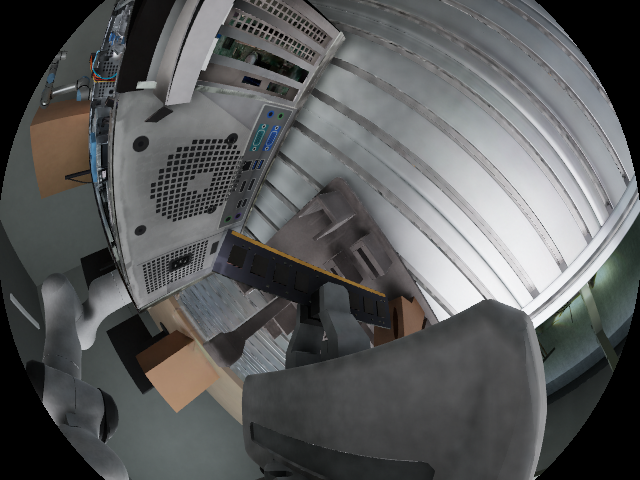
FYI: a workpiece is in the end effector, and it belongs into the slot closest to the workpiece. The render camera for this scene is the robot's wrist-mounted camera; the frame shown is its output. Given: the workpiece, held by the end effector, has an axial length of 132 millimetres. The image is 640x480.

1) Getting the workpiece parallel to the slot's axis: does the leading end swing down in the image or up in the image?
down
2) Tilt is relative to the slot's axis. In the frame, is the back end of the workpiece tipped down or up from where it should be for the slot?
down
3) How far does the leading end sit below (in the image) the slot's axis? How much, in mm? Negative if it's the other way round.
-4
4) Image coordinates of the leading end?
(388, 311)
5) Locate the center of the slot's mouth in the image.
(395, 322)
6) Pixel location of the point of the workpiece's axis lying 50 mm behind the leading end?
(339, 295)
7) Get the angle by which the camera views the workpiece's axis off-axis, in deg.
44°
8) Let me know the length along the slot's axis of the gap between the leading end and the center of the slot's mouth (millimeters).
15 mm
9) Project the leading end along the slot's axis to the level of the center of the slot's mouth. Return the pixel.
(398, 318)
